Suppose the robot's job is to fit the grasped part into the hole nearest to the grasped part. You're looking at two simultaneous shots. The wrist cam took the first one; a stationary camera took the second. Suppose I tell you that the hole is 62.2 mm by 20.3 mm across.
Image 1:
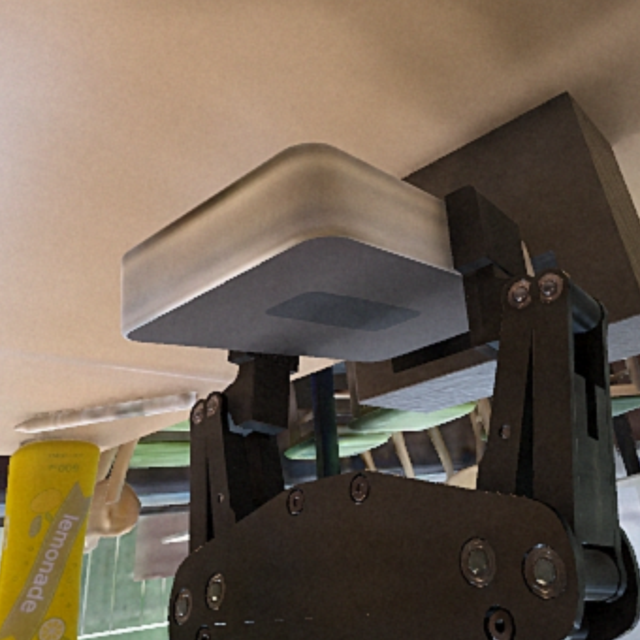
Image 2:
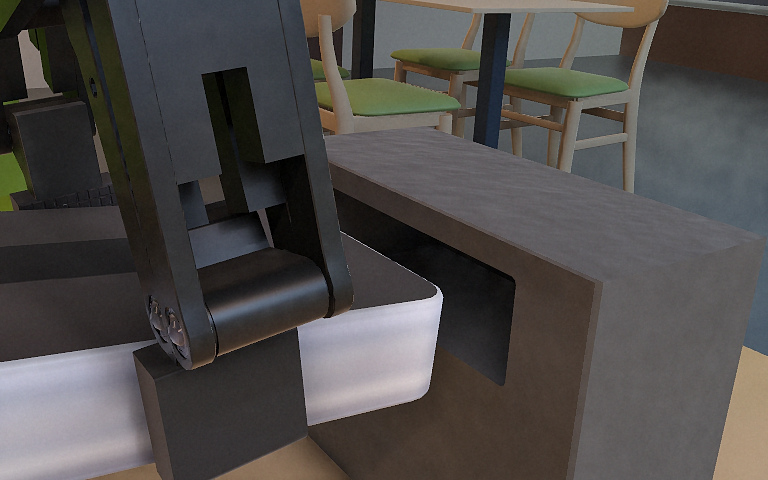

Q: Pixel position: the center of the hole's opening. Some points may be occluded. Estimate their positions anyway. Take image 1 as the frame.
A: (468, 315)

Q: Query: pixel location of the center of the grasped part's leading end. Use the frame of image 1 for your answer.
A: (449, 307)

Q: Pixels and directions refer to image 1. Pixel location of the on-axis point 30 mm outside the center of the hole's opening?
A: (412, 293)

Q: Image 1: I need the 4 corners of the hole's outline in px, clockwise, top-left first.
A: (385, 315), (552, 249), (572, 315), (393, 374)

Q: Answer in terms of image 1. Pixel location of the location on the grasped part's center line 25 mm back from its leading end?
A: (400, 295)

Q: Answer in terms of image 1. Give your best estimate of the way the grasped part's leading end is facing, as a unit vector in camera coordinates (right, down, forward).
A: [0.60, 0.23, 0.76]

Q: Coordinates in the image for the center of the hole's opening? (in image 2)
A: (401, 271)

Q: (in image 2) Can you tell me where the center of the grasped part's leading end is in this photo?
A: (353, 282)

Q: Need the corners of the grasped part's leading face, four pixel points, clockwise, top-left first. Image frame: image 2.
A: (289, 199), (451, 291), (435, 388), (282, 276)

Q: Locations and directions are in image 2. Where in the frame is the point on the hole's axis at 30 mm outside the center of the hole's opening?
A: (261, 302)

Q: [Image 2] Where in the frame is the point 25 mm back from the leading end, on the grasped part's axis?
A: (230, 297)

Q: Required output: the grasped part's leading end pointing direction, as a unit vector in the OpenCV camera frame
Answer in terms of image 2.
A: [0.82, -0.07, 0.57]

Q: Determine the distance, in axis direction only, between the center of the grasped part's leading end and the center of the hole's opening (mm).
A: 11.0

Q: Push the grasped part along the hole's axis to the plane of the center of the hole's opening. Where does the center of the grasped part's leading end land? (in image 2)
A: (401, 272)

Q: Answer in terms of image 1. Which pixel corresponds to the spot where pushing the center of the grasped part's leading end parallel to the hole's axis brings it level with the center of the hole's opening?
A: (468, 315)

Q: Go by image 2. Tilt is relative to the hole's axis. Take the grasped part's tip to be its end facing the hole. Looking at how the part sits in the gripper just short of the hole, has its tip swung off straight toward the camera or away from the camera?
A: Its tip has swung 3° away from the camera.

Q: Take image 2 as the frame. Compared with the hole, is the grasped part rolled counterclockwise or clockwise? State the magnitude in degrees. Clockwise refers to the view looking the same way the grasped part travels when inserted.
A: 0°

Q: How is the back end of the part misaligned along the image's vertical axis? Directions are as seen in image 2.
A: Tilted up

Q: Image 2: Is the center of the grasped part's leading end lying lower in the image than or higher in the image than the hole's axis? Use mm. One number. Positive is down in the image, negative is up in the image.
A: 0.0
